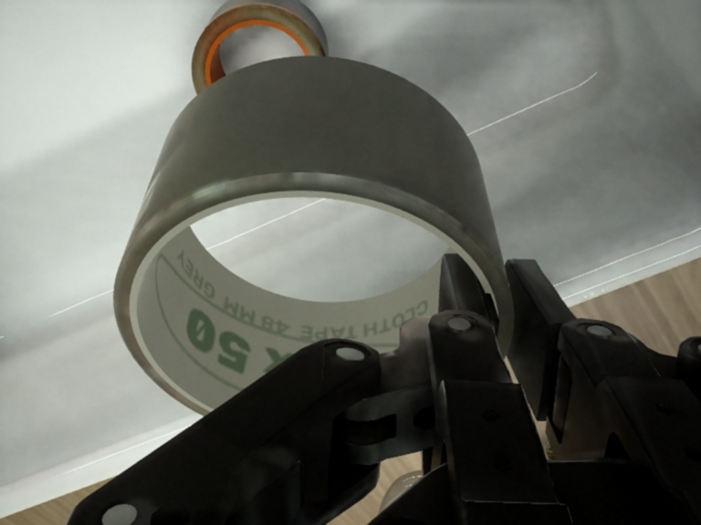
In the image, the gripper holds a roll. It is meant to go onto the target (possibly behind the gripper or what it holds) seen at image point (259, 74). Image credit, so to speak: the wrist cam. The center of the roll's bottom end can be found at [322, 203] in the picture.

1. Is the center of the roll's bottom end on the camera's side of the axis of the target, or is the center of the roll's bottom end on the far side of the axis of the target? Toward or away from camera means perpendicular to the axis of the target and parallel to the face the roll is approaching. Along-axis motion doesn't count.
far side
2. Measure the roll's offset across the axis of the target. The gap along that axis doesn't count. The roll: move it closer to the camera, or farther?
Closer
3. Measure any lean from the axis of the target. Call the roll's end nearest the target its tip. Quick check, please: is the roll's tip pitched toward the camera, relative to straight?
Yes
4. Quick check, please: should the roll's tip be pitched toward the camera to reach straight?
No
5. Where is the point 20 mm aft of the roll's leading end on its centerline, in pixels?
[320, 252]
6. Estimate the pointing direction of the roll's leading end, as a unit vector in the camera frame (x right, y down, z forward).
[0.00, -0.67, 0.74]
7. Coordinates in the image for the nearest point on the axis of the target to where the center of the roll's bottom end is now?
[233, 165]
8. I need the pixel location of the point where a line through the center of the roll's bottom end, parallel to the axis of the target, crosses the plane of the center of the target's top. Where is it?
[326, 105]
